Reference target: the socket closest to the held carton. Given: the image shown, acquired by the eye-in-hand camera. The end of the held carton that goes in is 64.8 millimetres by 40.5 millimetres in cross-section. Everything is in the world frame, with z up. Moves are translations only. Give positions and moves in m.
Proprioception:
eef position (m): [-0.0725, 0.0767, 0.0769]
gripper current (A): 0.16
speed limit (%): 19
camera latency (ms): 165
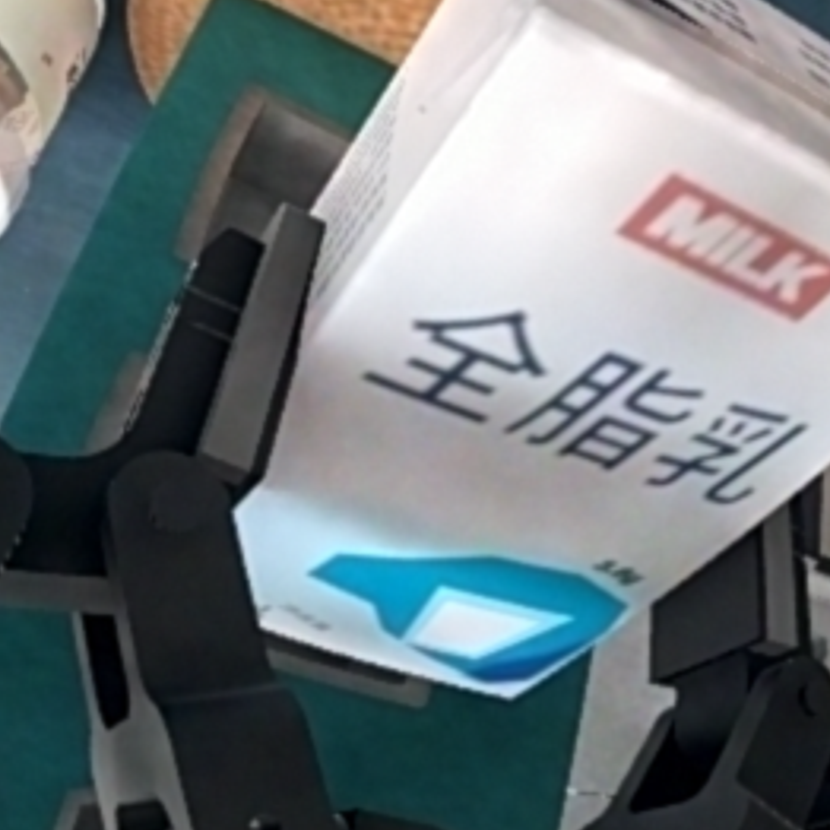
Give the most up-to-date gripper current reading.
0.16 A

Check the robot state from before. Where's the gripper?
[-0.0725, 0.0767, 0.0769]
